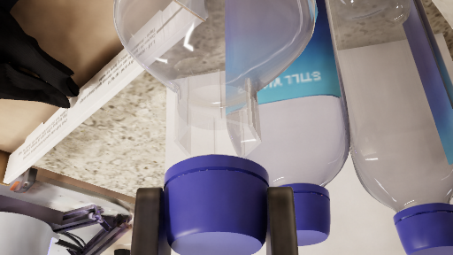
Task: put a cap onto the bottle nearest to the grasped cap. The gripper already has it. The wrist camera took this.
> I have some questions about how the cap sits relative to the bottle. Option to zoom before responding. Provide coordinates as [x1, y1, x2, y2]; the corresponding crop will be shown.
[90, 45, 300, 255]
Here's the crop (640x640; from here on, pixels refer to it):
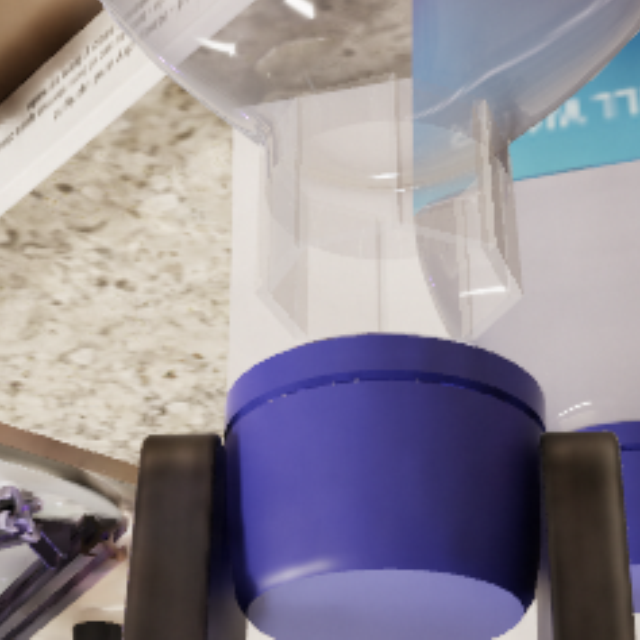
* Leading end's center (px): [385, 403]
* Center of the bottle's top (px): [390, 295]
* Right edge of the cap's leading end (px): [544, 401]
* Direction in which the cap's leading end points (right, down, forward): [-0.01, -0.84, 0.54]
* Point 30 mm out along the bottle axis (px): [397, 596]
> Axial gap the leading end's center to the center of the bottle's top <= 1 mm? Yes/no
No
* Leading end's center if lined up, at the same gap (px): [392, 368]
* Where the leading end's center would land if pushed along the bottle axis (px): [384, 332]
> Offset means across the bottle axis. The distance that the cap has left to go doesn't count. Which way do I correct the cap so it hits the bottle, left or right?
right
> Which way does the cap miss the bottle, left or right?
left
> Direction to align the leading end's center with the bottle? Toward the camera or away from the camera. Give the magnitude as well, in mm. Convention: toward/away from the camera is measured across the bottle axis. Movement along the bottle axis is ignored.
Toward, 7.6 mm
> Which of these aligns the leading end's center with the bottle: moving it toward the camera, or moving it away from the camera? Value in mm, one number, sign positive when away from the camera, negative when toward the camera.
-7.6
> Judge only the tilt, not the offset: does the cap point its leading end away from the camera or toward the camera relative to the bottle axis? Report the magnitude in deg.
Away, 1°
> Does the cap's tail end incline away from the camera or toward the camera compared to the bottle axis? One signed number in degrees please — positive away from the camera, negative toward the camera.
-1
